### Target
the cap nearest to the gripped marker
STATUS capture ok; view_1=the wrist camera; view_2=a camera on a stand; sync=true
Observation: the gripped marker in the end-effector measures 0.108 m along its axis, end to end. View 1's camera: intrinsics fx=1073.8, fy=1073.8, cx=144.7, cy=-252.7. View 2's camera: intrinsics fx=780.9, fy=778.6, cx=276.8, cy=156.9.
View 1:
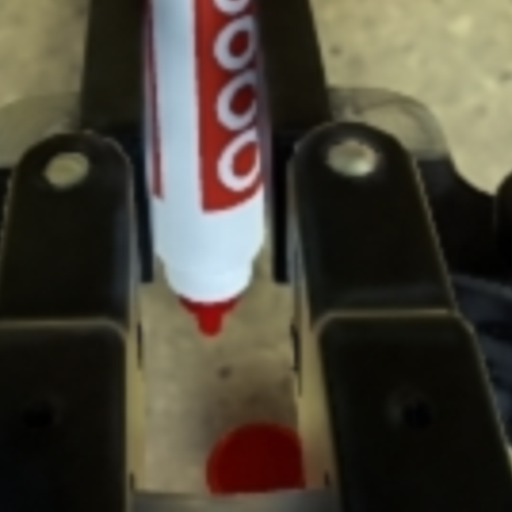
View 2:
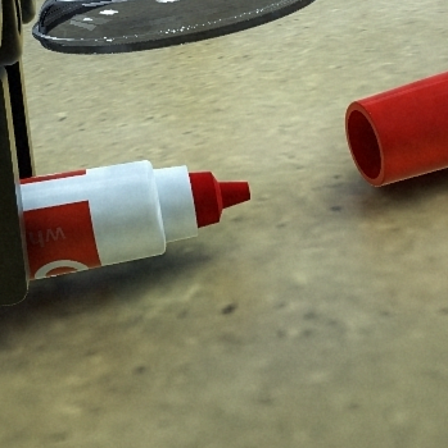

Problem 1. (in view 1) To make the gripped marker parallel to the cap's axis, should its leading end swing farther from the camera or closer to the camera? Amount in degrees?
closer, 4.7°
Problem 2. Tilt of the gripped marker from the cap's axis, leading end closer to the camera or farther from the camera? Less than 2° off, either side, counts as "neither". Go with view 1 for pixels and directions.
farther
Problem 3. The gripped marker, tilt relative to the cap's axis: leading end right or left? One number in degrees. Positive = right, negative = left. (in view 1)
-7.7
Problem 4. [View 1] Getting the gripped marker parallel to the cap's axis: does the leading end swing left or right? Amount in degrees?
right, 7.7°
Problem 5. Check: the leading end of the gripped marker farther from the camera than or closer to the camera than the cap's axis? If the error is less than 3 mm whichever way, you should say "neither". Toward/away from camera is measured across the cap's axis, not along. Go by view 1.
neither
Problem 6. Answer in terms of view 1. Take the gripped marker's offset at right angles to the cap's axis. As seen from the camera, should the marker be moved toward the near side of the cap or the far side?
near
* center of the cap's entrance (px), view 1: x=258, y=465
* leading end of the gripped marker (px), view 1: x=210, y=327
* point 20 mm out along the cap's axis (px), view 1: x=236, y=351
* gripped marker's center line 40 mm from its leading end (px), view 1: x=201, y=87
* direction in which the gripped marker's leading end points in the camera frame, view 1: [0.05, 0.96, 0.26]
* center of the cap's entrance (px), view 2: x=363, y=144
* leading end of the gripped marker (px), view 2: x=248, y=190
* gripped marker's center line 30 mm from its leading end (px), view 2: x=73, y=221
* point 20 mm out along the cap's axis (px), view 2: x=263, y=174
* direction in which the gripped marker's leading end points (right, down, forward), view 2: [0.97, -0.16, 0.17]
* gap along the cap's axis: 24 mm
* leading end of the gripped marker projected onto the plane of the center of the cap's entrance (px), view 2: x=372, y=153
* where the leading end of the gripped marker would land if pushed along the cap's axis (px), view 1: x=238, y=464
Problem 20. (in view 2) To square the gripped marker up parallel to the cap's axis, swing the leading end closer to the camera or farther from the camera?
farther
